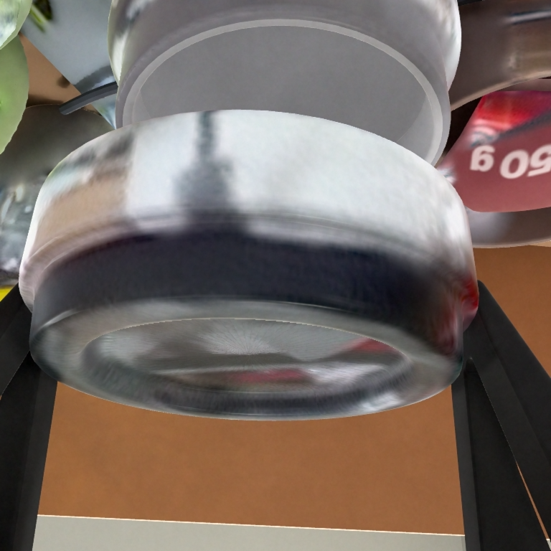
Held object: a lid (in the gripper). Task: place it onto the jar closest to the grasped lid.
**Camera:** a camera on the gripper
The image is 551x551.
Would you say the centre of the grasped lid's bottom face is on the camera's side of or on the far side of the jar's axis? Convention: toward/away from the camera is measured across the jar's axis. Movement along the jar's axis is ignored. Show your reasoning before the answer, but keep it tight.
Leading end at (254, 248), jar at (281, 148)
Gap along the axis ≈ 33.3 mm
Pushed straight on, it lands at (259, 122)
Its miss has a component of 25.2 px towards the camera
Scale that way ≈ 2.7 px/mm
Offset = 25.2 / 2.7 = 9.3 mm
So: camera's side
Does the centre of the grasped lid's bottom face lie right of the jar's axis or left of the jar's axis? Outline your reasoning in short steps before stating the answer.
Leading end at (254, 248), jar at (281, 148)
Gap along the axis ≈ 33.3 mm
Pushed straight on, it lands at (259, 122)
Its miss has a component of 23.3 px left
Scale that way ≈ 4.16 px/mm
Offset = 23.3 / 4.16 = 5.6 mm
So: left
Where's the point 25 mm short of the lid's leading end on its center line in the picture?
(248, 365)
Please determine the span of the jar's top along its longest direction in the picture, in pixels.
335 px
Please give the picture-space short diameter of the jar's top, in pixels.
220 px
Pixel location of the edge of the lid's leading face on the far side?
(255, 321)
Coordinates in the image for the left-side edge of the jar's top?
(117, 143)
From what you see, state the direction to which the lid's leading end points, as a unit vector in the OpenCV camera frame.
[0.03, -0.90, 0.43]
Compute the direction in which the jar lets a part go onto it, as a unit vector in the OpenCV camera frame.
[0.02, -0.90, 0.43]
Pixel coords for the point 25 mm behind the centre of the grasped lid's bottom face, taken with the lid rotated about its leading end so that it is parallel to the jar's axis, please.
(249, 365)
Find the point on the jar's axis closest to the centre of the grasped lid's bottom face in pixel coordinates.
(279, 269)
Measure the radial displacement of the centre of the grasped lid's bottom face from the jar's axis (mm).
10.9 mm
